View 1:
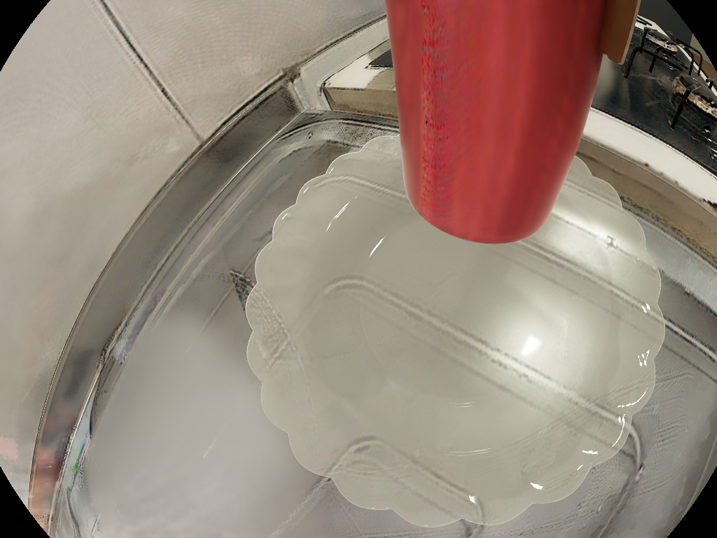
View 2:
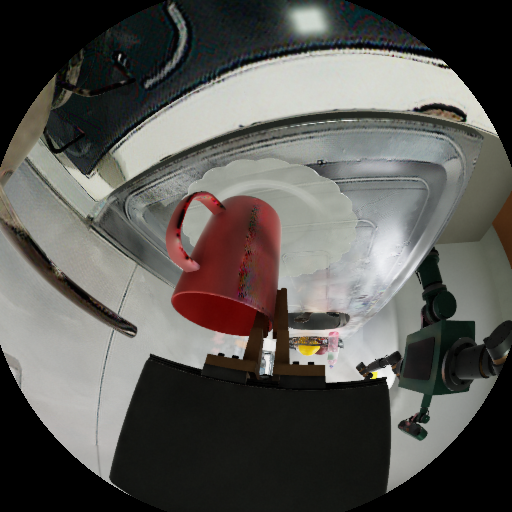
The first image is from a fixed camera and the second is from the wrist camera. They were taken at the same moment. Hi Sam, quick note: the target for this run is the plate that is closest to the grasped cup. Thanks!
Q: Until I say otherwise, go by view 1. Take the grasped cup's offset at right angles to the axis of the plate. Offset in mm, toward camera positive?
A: -40.6 mm
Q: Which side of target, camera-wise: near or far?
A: Far.
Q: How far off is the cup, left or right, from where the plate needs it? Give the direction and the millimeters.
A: 4.8 mm right
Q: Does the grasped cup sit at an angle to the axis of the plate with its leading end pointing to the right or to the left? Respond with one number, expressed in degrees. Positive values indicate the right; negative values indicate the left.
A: -5
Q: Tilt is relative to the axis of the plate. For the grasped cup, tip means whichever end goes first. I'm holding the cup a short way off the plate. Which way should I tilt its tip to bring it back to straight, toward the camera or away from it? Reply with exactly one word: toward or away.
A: away
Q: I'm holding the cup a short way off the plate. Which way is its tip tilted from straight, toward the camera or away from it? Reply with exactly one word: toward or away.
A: toward
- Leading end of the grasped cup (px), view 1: (477, 189)
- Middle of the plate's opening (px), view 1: (461, 267)
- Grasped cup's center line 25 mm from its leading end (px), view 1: (484, 145)
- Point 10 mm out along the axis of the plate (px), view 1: (461, 256)
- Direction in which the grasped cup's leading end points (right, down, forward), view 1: [0.15, 0.58, 0.80]
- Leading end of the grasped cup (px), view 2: (246, 223)
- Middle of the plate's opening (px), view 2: (266, 239)
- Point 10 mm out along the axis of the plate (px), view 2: (265, 245)
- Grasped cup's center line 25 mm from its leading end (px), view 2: (241, 240)
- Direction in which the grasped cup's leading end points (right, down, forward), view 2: [0.15, -0.74, 0.65]
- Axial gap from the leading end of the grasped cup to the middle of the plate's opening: 7.4 mm
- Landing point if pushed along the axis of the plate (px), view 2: (247, 218)
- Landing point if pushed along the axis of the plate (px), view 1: (477, 198)
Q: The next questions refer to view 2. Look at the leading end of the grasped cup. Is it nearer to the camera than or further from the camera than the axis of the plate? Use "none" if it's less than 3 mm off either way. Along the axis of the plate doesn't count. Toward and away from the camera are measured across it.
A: Nearer
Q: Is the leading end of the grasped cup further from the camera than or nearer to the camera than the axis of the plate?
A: Nearer
